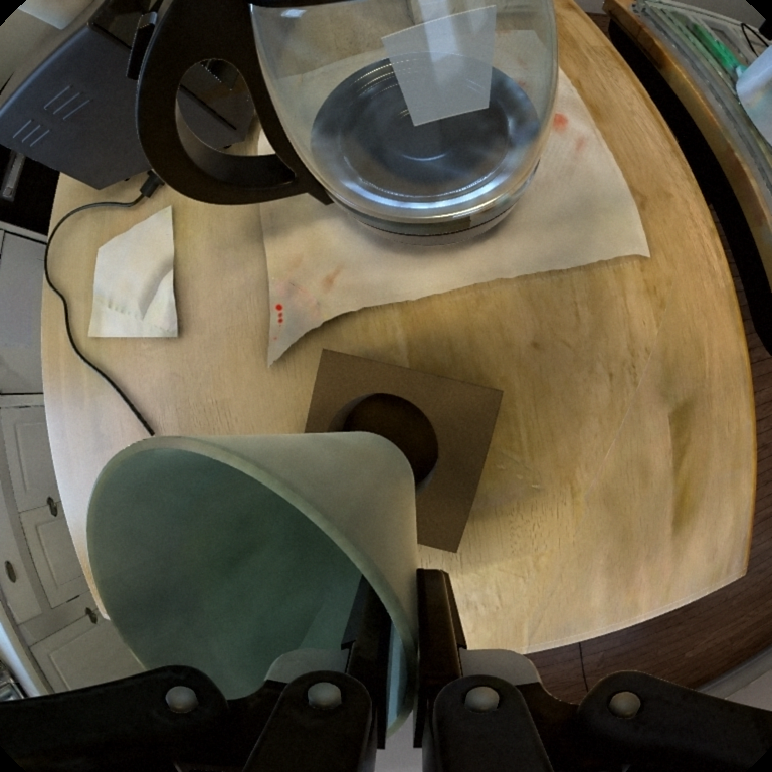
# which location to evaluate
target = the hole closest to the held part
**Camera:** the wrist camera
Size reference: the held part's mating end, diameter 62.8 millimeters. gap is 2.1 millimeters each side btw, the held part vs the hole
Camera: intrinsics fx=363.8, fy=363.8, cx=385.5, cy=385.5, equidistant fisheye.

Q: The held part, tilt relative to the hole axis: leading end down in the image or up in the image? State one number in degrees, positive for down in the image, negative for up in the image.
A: -1
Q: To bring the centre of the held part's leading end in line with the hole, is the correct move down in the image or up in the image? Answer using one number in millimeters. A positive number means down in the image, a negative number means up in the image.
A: -12
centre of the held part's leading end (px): (362, 483)
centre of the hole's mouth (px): (379, 451)
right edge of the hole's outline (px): (438, 453)
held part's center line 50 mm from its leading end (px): (329, 518)
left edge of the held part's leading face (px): (313, 479)
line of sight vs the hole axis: 16°
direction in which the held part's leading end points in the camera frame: [0.19, -0.02, 0.98]
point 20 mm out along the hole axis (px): (372, 458)
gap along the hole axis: 25 mm
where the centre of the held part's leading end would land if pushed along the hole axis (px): (372, 472)
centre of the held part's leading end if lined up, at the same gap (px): (369, 460)
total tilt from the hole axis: 1°
